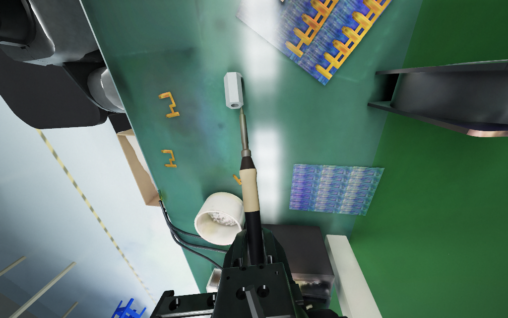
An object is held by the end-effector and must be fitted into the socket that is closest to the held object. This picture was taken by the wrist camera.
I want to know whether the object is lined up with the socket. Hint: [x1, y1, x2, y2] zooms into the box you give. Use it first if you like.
[190, 70, 290, 170]
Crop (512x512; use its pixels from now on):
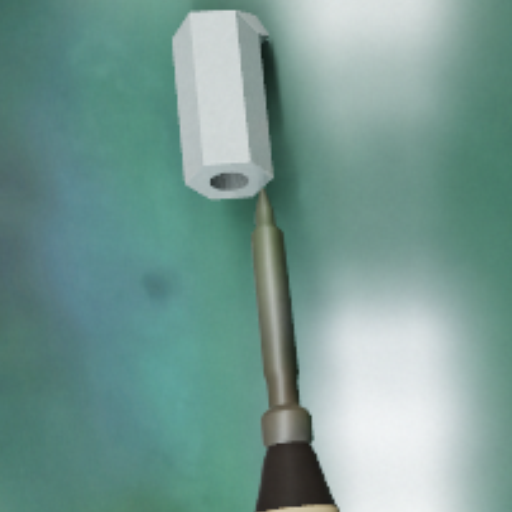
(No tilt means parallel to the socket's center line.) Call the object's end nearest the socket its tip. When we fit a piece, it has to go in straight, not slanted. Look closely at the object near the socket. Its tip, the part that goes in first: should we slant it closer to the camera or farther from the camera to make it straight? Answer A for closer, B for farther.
A
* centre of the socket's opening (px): [229, 181]
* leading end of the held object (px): [262, 189]
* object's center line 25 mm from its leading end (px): [272, 287]
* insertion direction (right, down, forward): [-0.10, -0.99, 0.11]
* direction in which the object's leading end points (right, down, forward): [-0.11, -0.98, 0.19]
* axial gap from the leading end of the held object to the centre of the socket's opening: 3 mm
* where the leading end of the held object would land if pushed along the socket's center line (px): [261, 179]
